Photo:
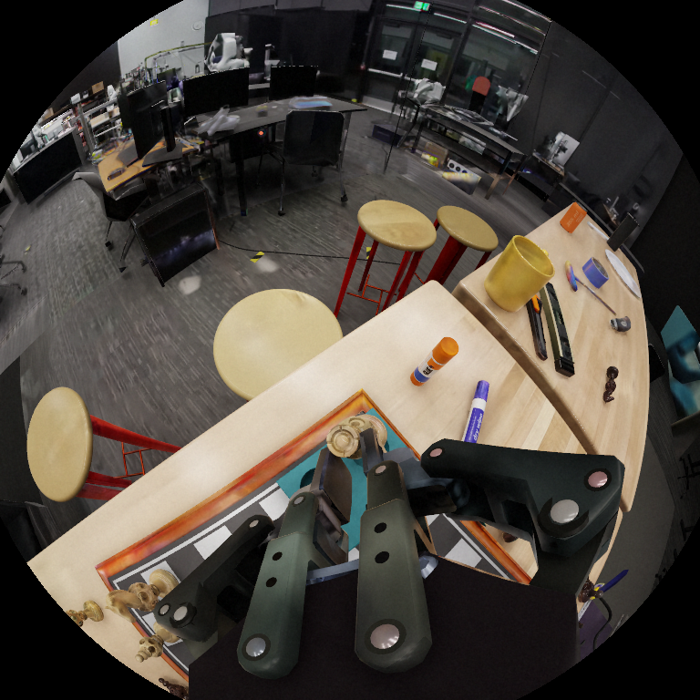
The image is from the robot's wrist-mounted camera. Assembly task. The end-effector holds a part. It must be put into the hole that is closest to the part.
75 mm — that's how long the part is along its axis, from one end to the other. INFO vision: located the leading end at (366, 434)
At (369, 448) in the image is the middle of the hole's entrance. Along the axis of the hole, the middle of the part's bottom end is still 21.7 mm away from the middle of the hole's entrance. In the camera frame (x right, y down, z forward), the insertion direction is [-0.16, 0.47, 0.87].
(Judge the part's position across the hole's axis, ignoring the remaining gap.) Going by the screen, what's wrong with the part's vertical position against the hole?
It's high

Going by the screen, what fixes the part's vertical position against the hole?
Bring it lower

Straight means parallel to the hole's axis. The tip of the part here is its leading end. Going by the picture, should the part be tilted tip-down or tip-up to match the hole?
tip-down

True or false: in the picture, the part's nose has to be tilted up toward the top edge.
False

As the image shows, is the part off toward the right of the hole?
No

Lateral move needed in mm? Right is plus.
7 mm

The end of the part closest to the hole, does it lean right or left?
It leans right.

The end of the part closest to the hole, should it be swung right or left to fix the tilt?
It should be swung left.

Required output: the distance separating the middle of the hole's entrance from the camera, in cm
21.9 cm

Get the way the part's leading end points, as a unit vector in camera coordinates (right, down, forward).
[0.21, 0.28, 0.94]

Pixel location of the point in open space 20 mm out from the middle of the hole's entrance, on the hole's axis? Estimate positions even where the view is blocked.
(376, 445)

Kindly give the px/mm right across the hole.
1.2

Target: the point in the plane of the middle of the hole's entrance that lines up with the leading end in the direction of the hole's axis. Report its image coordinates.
(360, 439)

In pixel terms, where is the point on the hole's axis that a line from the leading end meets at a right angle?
(376, 444)
